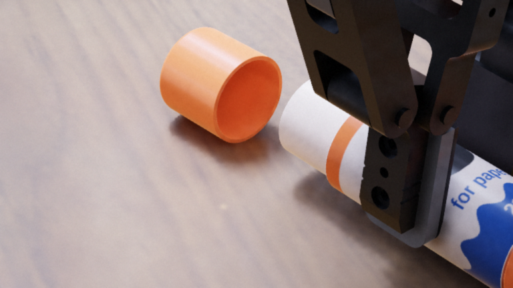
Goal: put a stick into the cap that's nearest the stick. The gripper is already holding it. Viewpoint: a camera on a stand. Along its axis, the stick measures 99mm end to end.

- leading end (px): [309, 113]
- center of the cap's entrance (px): [248, 99]
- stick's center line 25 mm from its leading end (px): [372, 152]
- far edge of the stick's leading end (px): [329, 125]
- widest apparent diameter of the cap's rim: 85 px
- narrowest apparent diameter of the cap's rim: 52 px
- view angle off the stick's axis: 56.4 deg
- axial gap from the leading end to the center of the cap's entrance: 22 mm
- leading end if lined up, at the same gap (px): [302, 130]
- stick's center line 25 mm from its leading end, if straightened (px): [372, 148]
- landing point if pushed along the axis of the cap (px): [255, 83]

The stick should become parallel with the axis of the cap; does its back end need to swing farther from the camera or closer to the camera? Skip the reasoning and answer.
closer

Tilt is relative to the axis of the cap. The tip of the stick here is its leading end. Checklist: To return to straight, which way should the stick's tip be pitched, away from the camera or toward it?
The tip should be pitched 2.7° away from the camera.

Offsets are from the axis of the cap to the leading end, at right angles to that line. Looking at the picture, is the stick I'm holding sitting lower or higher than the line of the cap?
higher

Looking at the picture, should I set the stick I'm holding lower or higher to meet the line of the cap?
lower

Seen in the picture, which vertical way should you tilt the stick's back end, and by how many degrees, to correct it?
Up, 2.2°

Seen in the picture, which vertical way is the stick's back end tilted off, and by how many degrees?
Down, 2.2°
